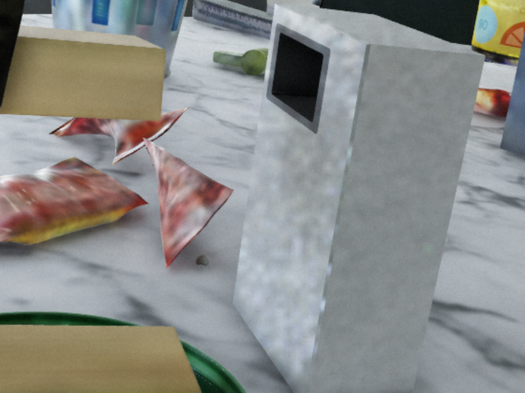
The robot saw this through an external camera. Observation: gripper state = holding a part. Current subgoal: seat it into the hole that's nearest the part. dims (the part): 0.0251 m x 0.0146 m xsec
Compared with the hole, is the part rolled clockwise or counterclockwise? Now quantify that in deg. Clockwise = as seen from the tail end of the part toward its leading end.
5 deg counterclockwise
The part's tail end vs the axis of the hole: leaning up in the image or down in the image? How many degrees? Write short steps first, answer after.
Leading end at (148, 76)
20 mm back along its center line: (49, 69)
If it were straight, that would be at (48, 69)
The difference has a component of 0.1 px down in the image
At about 5.0 px/mm, that's 0.1 / 5.0 = 0.0 mm
Its tail end leans asin(0.0 / 20) = 0° that way
=> 0 deg
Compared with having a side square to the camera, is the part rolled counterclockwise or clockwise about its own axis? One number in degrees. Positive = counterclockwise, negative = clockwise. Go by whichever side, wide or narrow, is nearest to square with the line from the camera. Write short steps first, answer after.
Across its leading end, its midline runs from (145, 110) to (151, 42)
Square to the camera, that would run from (146, 110) to (149, 41)
So it's rolled about 7° clockwise
=> -7
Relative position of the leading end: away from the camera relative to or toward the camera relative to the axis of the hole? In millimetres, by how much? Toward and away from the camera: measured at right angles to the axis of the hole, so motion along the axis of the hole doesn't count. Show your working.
Leading end at (148, 76), hole at (295, 75)
Gap along the axis ≈ 34.4 mm
Pushed straight in, it lands at (296, 86)
Its miss has a component of 1.8 px toward the camera
Scale that way ≈ 1.74 px/mm
Offset = 1.8 / 1.74 = 1.0 mm
=> 1.0 mm toward
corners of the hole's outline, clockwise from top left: (280, 32), (323, 54), (312, 123), (271, 93)
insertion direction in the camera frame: [0.88, 0.02, 0.47]
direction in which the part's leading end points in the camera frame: [0.88, 0.01, 0.48]
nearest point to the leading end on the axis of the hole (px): (147, 64)
